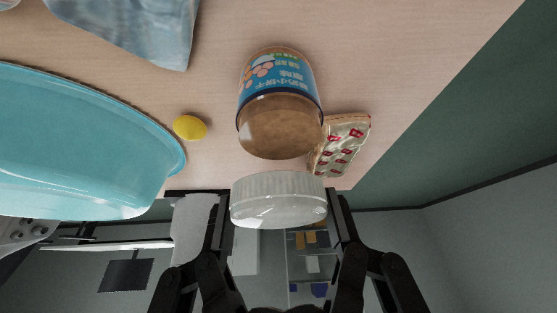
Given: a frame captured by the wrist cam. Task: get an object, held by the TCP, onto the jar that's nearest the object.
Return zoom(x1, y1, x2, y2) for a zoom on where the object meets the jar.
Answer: zoom(170, 70, 360, 260)
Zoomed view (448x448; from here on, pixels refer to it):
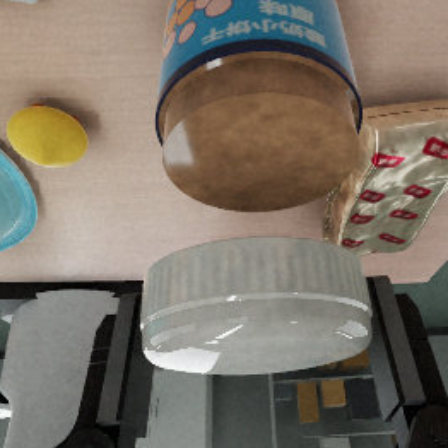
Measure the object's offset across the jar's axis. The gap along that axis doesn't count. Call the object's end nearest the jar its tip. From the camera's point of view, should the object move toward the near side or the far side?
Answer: Toward the near side.
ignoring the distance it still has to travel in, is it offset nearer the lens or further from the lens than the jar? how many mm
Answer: further from the lens, 21.8 mm
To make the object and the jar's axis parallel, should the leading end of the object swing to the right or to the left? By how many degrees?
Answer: 1° right
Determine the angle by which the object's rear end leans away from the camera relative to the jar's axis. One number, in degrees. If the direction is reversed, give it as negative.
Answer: 1
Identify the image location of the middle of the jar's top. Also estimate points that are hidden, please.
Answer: (261, 165)
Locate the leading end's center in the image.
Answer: (254, 280)
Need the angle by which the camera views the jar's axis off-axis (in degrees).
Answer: 54
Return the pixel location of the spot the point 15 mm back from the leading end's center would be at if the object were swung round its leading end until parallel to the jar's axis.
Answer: (256, 327)
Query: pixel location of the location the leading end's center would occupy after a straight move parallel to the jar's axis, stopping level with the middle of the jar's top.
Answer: (250, 200)
